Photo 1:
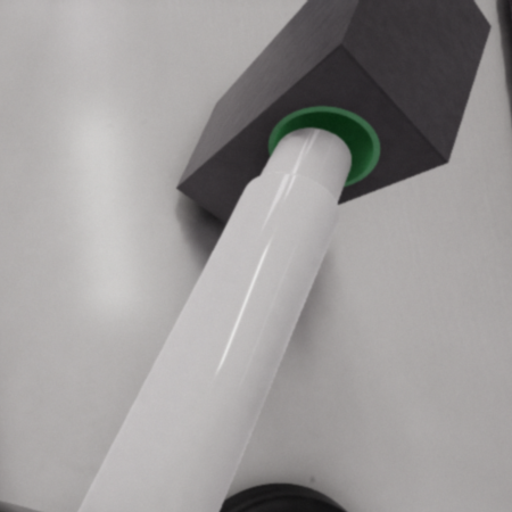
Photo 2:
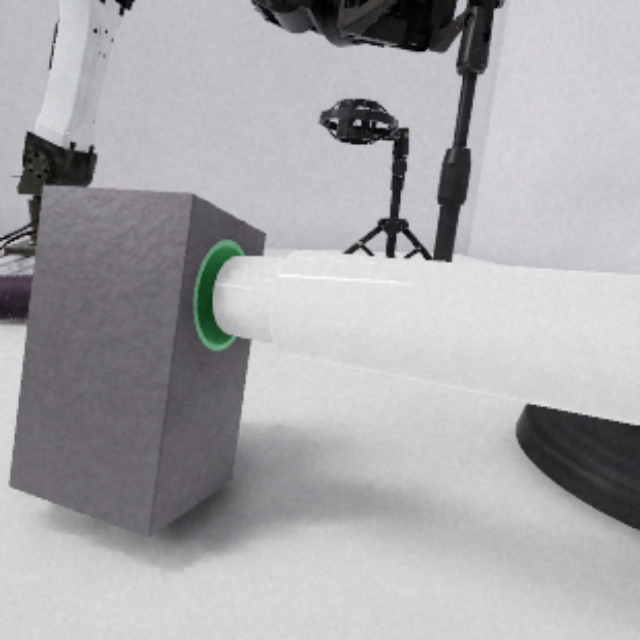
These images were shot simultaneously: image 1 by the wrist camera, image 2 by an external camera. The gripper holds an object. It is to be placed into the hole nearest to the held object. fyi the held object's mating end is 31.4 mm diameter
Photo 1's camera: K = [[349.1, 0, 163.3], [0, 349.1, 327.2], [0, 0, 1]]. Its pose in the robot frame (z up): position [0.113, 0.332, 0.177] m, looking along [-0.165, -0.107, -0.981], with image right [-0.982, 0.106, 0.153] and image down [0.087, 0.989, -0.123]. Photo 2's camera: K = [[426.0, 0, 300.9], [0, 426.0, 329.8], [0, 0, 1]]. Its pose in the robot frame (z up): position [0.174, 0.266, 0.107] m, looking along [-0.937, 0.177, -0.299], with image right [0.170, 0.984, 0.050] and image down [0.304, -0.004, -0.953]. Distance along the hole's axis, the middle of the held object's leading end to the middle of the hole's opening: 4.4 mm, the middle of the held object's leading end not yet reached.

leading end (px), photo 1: (312, 158)
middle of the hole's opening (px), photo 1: (320, 152)
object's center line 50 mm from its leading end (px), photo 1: (253, 284)
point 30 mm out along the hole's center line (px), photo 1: (290, 227)
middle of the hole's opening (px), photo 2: (225, 296)
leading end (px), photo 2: (233, 295)
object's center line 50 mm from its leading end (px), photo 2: (389, 316)
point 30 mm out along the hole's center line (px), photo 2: (311, 308)
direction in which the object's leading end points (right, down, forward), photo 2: [-0.92, -0.15, 0.37]
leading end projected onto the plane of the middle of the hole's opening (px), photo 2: (221, 293)
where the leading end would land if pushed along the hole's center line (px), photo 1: (316, 147)
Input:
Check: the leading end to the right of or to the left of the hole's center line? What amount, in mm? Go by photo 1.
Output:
left, 1.7 mm
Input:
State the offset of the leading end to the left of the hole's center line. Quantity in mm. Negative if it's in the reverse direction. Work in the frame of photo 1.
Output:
1.7
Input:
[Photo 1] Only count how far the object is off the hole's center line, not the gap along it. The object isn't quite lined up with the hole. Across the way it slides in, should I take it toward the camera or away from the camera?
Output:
away
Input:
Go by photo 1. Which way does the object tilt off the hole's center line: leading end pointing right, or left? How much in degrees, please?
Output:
right, 3°
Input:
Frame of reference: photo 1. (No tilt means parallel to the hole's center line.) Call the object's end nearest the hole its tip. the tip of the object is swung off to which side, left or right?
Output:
right
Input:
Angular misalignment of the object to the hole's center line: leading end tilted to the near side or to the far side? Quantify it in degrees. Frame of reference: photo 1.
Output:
far side, 2°
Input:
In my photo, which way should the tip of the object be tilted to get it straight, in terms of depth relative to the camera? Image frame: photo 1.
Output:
Toward the camera
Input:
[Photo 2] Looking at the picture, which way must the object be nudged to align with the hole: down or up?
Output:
Down
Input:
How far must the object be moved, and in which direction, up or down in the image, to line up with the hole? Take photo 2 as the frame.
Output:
0.6 mm down
